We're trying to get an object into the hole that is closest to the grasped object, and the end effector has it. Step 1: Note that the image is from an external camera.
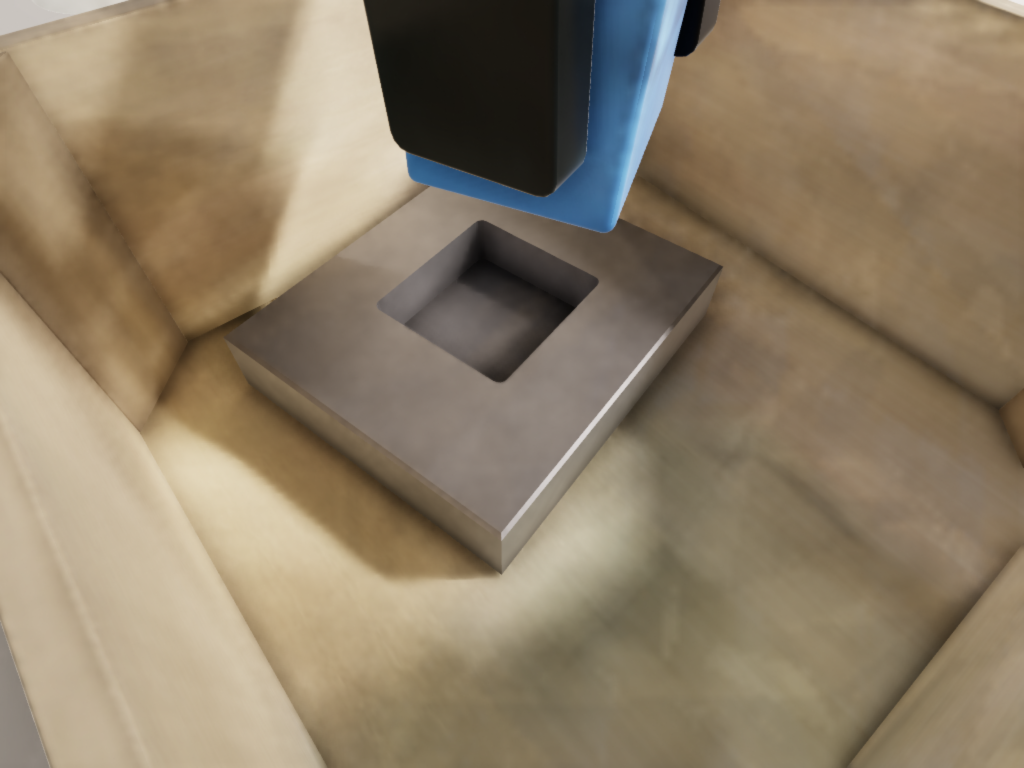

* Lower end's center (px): [541, 144]
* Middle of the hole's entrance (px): [489, 292]
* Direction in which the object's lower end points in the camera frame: [-0.03, 0.55, 0.83]
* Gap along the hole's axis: 30.6 mm
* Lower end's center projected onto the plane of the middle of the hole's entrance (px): [533, 299]

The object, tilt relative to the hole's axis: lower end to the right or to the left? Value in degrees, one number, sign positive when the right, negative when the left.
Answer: -1

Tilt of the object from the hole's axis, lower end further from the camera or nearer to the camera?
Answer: Further

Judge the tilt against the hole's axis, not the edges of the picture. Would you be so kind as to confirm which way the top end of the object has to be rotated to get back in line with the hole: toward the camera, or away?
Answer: Away

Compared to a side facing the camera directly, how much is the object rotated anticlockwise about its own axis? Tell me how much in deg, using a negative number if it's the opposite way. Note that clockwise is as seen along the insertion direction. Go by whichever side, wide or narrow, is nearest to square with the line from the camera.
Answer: -15

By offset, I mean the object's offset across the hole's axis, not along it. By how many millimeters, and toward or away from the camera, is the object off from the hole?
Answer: 1.5 mm toward the camera.

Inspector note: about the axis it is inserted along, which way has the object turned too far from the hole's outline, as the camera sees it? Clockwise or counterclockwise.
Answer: counterclockwise

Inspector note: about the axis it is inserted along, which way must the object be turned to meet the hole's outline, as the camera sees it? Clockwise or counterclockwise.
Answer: clockwise

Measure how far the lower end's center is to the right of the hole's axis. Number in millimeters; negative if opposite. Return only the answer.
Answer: +7.8
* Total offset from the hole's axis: 7.9 mm
